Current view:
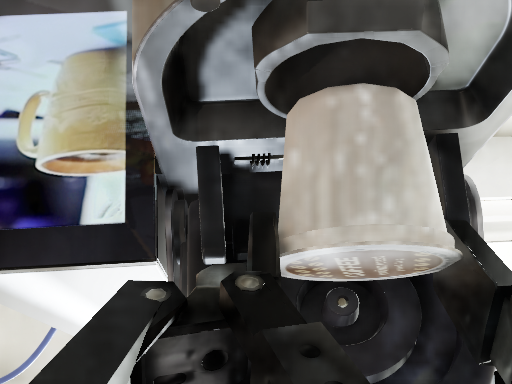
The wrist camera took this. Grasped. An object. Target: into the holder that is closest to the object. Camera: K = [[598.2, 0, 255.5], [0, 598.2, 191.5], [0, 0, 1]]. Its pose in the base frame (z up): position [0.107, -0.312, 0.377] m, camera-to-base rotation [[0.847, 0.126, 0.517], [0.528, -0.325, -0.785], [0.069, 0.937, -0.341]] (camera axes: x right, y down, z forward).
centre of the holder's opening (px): (346, 83)
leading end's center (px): (351, 112)
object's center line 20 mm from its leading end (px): (356, 178)
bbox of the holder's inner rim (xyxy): [265, 37, 429, 120]
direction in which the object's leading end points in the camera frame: [-0.02, -0.95, 0.30]
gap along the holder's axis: 7 mm
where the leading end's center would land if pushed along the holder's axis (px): (348, 91)

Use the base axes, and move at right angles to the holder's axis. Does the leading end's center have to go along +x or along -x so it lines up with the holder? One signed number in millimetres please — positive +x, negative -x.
-3

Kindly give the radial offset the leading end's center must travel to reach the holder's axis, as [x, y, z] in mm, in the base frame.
[-3.3, 2.9, 0.0]

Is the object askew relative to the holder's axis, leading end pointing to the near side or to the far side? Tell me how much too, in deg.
near side, 2 deg

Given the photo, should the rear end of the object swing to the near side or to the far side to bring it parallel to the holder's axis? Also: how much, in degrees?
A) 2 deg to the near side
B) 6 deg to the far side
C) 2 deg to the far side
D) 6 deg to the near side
A

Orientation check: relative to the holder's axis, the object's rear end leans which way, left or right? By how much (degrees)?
left, 3 deg

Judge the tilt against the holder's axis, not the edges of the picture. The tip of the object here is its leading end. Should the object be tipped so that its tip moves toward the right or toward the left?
Its tip should move toward the left.

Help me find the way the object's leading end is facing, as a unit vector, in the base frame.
[0.02, 0.06, -1.00]

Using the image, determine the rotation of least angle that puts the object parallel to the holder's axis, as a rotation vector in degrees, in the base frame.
[-4, 1, 0]

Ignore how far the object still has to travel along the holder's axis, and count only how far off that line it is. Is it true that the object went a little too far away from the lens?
Yes

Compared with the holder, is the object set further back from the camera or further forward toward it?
Further back
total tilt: 4 deg
